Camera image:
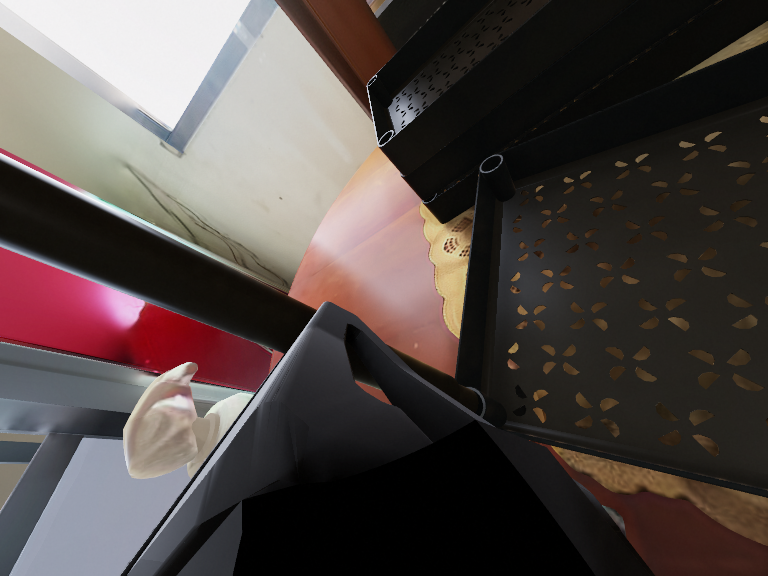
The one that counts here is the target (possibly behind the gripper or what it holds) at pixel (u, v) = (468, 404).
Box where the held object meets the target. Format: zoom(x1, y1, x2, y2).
zoom(420, 360, 520, 460)
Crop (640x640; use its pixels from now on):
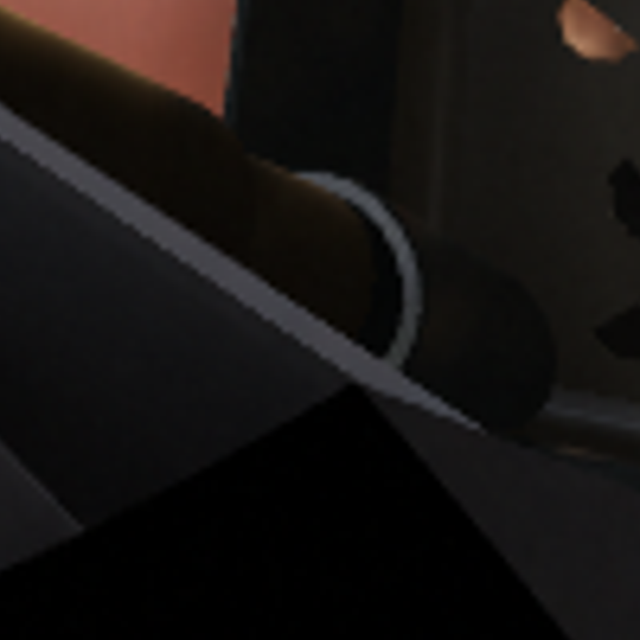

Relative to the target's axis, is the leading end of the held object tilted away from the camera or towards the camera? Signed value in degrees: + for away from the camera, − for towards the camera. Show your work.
If it were straight, the held object would be seen about 24° from end-on
It's seen about 36° from end-on
Its tail end leans 36 - 24 = 12° away from the camera, so its leading end points towards the camera
=> -12

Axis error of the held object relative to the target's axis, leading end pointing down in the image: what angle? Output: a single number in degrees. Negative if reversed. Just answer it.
+1

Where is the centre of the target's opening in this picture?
(309, 287)

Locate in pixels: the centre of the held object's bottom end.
(300, 277)

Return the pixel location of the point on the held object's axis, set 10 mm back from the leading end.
(221, 242)

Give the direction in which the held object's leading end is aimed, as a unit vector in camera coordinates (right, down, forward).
[0.74, 0.47, 0.49]

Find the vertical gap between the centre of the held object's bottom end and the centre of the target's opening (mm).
1.8

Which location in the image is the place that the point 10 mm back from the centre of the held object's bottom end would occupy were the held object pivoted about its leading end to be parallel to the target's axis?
(243, 254)

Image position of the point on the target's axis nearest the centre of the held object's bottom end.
(299, 284)

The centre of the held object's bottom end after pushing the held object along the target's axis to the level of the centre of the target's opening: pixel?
(310, 281)
